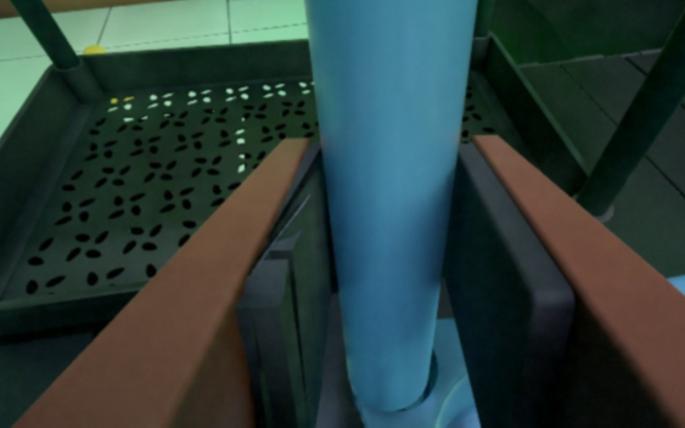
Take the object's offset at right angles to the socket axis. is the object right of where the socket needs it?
no
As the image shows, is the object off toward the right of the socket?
No
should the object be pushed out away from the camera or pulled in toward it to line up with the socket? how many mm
pushed out away from the camera, 4.1 mm
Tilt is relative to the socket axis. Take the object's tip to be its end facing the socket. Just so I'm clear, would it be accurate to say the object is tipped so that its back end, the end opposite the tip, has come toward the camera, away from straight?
No
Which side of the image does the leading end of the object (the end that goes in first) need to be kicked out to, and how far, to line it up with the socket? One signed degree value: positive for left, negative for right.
3°
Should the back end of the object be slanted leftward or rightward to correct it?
It should be slanted rightward.
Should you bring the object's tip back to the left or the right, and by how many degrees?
The left, 3°
